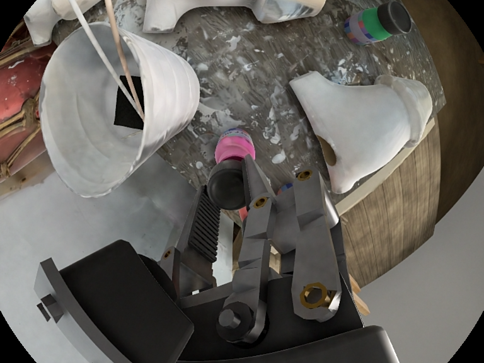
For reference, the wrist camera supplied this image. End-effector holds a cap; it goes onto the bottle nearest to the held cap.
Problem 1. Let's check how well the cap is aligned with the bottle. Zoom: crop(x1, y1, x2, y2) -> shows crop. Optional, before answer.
crop(180, 130, 280, 230)
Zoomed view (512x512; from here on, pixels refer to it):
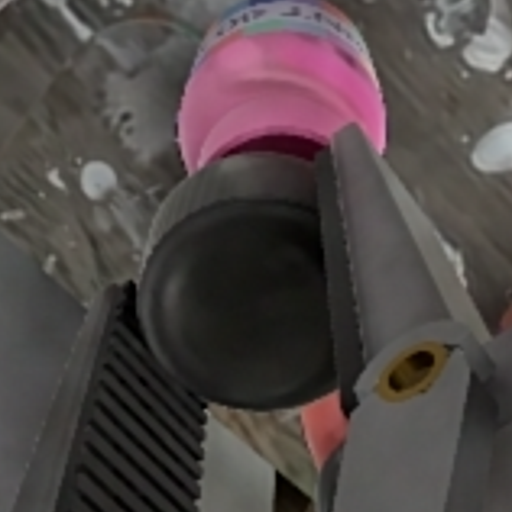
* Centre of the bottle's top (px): (280, 211)
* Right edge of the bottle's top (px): (372, 214)
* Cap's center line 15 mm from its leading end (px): (261, 307)
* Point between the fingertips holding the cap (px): (259, 266)
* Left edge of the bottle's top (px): (189, 208)
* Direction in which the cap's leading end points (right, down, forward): [-0.04, -0.46, 0.89]
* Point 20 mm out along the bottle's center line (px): (280, 270)
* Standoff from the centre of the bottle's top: 0.0036 m
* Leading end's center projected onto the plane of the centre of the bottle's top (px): (263, 248)
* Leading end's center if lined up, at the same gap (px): (280, 220)
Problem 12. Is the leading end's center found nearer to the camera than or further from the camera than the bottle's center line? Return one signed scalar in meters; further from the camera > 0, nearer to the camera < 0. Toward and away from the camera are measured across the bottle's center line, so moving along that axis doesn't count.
0.0065
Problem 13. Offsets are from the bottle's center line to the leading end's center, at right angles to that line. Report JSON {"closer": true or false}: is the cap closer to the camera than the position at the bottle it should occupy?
{"closer": false}
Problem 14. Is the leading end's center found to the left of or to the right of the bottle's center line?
Left
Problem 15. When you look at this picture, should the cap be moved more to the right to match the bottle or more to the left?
right
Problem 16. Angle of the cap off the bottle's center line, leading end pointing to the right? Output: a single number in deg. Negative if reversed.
-1
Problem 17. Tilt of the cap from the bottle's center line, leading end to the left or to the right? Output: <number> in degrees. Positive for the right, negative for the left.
-1
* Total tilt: 1 degree
